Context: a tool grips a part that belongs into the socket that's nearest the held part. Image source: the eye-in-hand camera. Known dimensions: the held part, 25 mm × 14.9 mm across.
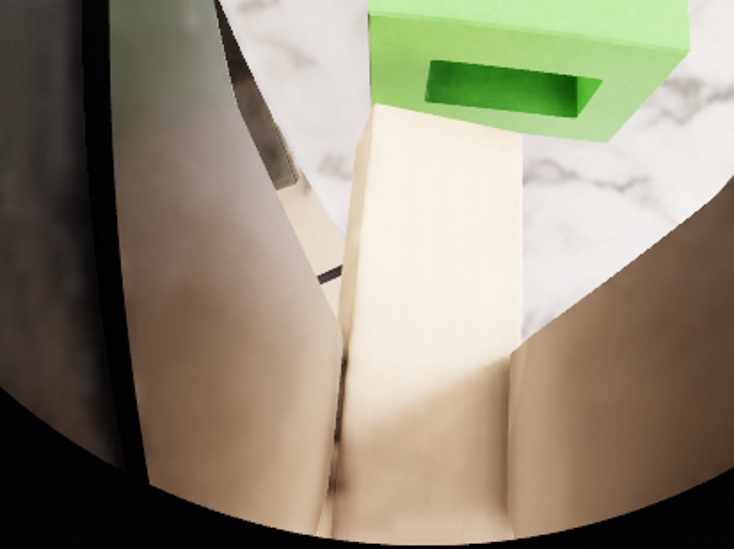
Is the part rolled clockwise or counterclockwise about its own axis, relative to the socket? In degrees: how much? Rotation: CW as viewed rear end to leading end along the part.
Clockwise, 12°
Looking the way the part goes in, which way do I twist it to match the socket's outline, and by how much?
Counterclockwise, 12°
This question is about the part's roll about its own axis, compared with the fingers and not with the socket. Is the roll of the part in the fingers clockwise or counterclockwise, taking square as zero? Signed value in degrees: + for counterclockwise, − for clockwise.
-12
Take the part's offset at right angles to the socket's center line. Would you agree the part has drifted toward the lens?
Yes
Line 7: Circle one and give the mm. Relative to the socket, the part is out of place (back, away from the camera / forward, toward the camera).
Forward, toward the camera, 4.3 mm
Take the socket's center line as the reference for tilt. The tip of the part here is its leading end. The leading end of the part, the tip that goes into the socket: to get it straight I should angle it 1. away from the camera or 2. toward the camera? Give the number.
2
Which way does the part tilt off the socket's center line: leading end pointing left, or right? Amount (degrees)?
Left, 2°
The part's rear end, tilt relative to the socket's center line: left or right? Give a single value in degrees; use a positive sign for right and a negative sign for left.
2
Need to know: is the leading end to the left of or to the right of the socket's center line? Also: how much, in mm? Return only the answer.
Left, 11.9 mm
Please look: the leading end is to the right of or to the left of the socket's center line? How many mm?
Left, 11.9 mm
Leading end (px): [436, 139]
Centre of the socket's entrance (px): [509, 90]
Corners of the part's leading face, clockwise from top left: [373, 101], [522, 131], [491, 172], [355, 146]
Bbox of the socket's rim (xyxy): [423, 59, 604, 118]
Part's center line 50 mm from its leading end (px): [418, 442]
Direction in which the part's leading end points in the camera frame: [0.06, -0.89, 0.45]
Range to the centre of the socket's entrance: 13.2 cm
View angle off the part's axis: 58°
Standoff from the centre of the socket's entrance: 11.6 mm
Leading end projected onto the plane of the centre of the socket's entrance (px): [442, 76]
